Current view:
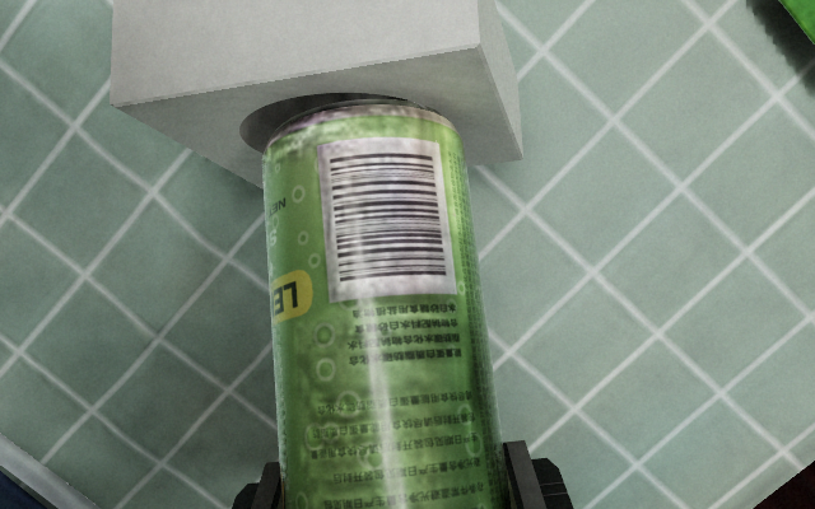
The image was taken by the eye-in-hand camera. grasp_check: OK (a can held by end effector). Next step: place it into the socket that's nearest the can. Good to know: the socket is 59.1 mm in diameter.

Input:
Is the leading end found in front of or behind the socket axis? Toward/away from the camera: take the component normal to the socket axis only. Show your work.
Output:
Leading end at [362, 139], socket at [344, 134]
Gap along the axis ≈ 2.7 mm
Pushed straight in, it lands at [361, 130]
Its miss has a component of 4.0 px toward the viewer
Scale that way ≈ 1.23 px/mm
Offset = 4.0 / 1.23 = 3.3 mm
=> in front
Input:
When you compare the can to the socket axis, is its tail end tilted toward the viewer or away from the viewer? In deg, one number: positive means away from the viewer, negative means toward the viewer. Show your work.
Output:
If it were straight, the can would be seen about 70° from end-on
It's seen about 67° from end-on
Its tail end leans 70 - 67 = 3° toward the viewer, so its leading end points away from the viewer
=> -3
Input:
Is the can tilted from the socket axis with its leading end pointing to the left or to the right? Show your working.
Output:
Leading end at [362, 139]
50 mm back along its center line: [378, 311]
If it were straight, that would be at [368, 314]
The difference has a component of 10.5 px to the right
At about 3.7 px/mm, that's 10.5 / 3.7 = 2.8 mm
Its tail end leans asin(2.8 / 50) = 3° that way, so its leading end points to the left
=> left
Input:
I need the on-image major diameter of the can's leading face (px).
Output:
187 px
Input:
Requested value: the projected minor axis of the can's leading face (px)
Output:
74 px
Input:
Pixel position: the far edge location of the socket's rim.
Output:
[346, 166]
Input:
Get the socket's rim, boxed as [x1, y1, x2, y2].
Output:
[239, 92, 446, 165]
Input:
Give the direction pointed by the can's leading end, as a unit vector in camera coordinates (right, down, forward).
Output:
[-0.10, -0.97, 0.23]
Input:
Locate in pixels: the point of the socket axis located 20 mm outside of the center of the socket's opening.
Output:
[346, 201]
